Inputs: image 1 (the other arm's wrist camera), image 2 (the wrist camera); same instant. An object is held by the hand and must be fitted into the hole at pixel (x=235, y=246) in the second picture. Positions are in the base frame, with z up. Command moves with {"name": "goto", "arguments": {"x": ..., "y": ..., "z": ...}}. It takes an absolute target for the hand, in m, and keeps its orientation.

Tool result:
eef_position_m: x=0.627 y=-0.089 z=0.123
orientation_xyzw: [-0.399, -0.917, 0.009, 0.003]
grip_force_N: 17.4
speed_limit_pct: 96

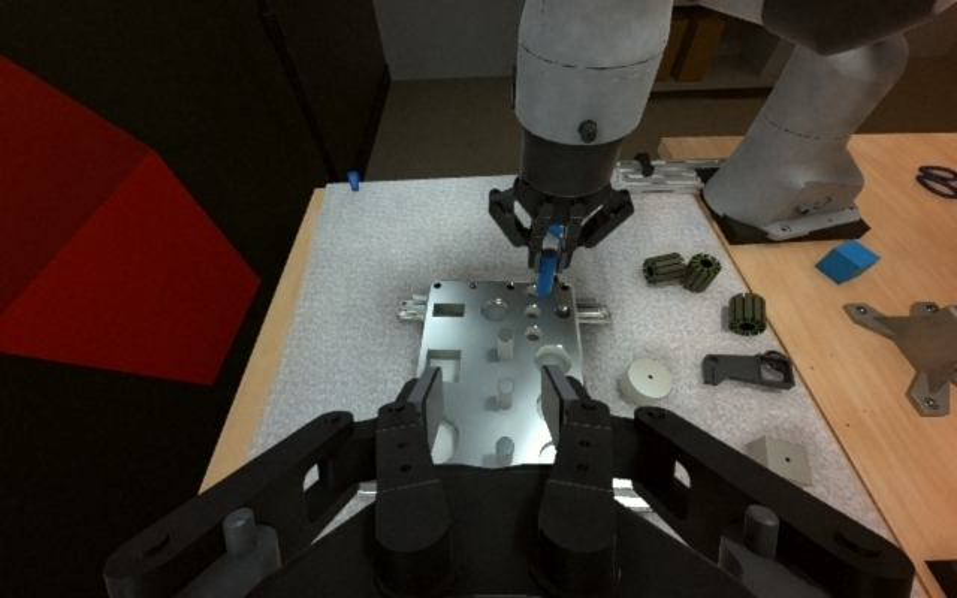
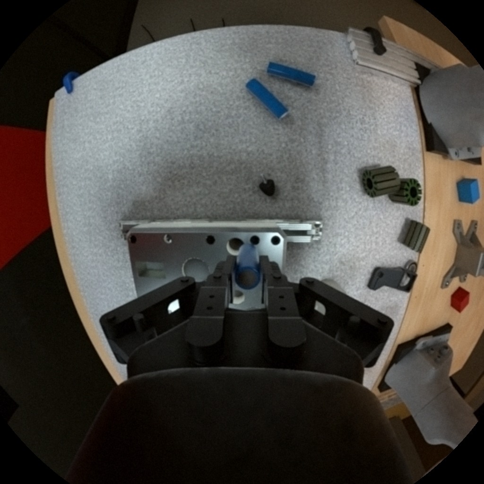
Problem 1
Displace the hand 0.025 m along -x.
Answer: {"name": "goto", "arguments": {"x": 0.602, "y": -0.089, "z": 0.123}}
